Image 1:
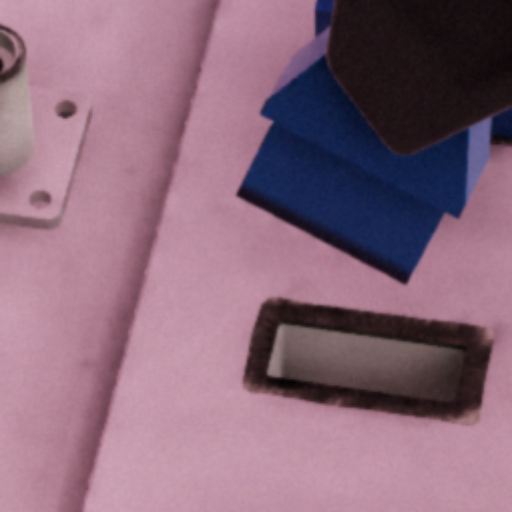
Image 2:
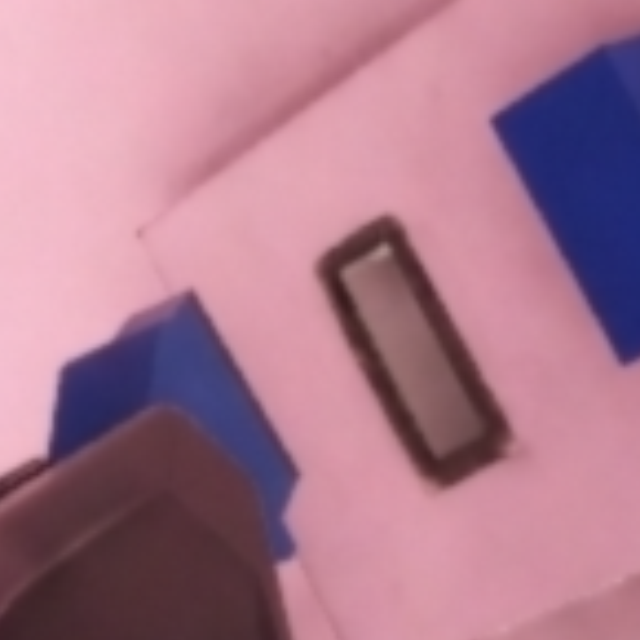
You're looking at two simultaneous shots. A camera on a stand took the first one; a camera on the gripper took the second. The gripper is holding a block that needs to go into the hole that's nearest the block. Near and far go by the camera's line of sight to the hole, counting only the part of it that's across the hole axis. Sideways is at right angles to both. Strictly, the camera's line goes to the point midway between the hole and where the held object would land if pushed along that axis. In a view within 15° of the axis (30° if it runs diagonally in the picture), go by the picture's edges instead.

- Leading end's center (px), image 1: [330, 223]
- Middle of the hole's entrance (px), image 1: [366, 360]
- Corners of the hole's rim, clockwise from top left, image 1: [278, 318], [468, 345], [455, 404], [264, 376]
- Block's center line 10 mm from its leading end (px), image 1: [370, 146]
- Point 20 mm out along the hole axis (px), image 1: [364, 237]
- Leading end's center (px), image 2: [214, 396]
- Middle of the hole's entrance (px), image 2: [408, 352]
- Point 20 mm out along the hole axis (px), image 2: [267, 413]
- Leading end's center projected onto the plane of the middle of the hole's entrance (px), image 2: [382, 328]
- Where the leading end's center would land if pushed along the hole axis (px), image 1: [333, 367]

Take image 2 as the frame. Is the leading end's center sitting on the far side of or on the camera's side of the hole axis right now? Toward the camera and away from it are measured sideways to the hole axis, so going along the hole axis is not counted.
Far side

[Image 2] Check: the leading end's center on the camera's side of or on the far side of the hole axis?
Far side

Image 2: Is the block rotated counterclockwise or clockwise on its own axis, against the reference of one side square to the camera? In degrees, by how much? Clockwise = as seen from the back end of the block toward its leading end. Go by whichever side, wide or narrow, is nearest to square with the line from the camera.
Clockwise, 33°

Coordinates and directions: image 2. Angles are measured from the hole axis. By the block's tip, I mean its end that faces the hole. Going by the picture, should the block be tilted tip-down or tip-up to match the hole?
tip-down

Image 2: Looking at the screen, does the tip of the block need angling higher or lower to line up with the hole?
Lower

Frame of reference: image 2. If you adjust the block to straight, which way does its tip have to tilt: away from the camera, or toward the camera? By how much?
Toward the camera, 21 degrees

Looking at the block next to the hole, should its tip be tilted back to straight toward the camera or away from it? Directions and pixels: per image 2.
Its tip should be tilted back toward the camera.

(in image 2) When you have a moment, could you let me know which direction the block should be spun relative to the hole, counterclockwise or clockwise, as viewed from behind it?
Counterclockwise

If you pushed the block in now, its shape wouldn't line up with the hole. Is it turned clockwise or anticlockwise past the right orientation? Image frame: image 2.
It's turned clockwise past it.

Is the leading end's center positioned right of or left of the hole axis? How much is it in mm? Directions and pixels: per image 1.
Left, 3.3 mm

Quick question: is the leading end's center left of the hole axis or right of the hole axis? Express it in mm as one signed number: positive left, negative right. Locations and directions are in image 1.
+3.3

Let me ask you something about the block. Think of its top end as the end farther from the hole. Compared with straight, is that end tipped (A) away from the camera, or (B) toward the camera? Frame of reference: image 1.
A

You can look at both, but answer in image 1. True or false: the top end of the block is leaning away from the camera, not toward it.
True
